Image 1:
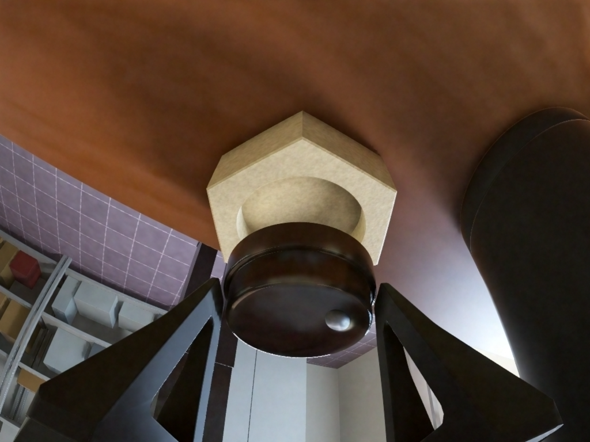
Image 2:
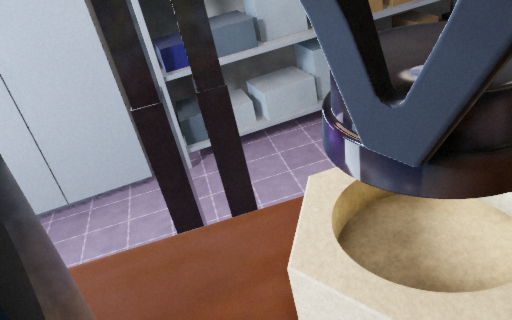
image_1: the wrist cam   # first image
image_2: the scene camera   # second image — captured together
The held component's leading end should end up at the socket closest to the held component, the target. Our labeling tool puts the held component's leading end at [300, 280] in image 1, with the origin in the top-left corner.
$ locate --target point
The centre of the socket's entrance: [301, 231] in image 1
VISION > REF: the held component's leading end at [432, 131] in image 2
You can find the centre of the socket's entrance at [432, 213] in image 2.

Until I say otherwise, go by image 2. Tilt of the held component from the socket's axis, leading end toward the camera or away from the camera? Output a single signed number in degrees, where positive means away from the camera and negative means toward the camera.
+1
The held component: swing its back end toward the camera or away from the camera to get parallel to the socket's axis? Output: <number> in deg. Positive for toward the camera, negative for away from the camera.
-1
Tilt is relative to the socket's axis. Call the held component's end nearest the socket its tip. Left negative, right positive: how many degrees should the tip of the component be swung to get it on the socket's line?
3°
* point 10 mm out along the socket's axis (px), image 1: [300, 246]
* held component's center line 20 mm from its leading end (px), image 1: [298, 320]
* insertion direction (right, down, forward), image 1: [0.03, -0.65, 0.76]
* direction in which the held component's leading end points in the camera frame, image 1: [0.04, -0.61, 0.79]
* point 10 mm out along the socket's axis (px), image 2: [432, 188]
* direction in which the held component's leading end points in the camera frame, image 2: [0.16, 0.84, 0.52]
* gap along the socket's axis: 29.9 mm
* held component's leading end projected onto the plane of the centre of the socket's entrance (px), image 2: [431, 213]
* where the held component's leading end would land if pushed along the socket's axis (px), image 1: [301, 231]
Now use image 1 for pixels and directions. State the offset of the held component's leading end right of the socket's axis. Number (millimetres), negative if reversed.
0.0
